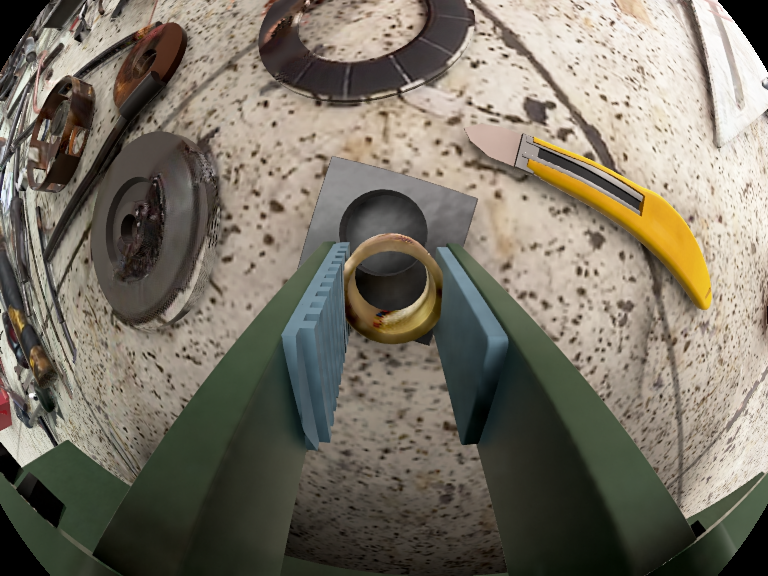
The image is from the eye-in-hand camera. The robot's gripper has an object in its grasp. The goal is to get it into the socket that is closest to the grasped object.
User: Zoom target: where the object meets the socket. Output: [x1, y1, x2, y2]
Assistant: [230, 140, 480, 390]
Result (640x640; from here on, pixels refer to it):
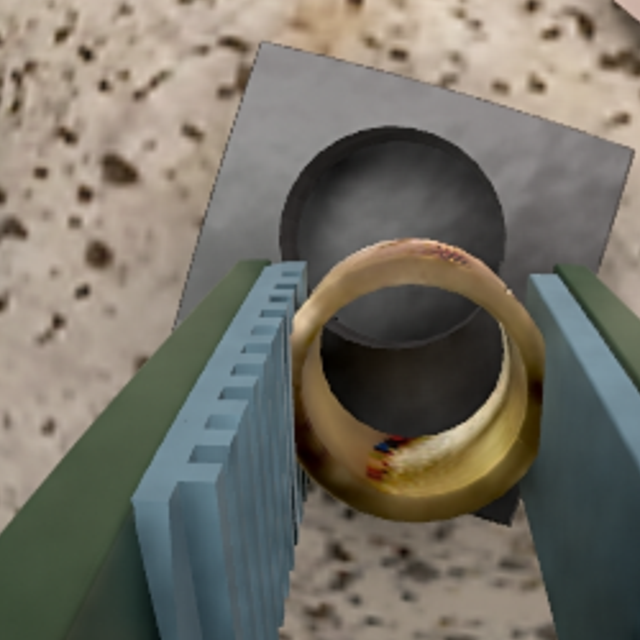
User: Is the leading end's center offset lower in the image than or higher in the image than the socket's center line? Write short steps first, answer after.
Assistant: Leading end at (411, 352), socket at (390, 237)
Gap along the axis ≈ 6.3 mm
Pushed straight in, it lands at (415, 347)
Its miss has a component of 110.2 px toward the bottom of the picture
Scale that way ≈ 8.29 px/mm
Offset = 110.2 / 8.29 = 13.3 mm
Final answer: Lower
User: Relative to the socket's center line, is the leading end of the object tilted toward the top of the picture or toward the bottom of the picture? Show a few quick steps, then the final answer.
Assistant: Leading end at (411, 352)
10 mm back along its center line: (413, 374)
If it were straight, that would be at (404, 361)
The difference has a component of 13.3 px toward the bottom of the picture
At about 9.92 px/mm, that's 13.3 / 9.92 = 1.3 mm
Its back end leans asin(1.3 / 10) = 7° that way, so its leading end points toward the top of the picture
Final answer: Up
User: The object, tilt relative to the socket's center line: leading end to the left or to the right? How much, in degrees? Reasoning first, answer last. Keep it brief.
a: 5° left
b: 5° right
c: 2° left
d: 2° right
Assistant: Leading end at (411, 352)
10 mm back along its center line: (413, 374)
If it were straight, that would be at (404, 361)
The difference has a component of 8.4 px to the right
At about 9.96 px/mm, that's 8.4 / 9.96 = 0.8 mm
Its back end leans asin(0.8 / 10) = 5° that way, so its leading end points to the left
Final answer: a
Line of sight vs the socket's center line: 6°
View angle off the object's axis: 13°
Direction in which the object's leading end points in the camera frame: [0.01, -0.26, 0.97]
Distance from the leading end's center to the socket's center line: 13.6 mm
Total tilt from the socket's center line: 9°
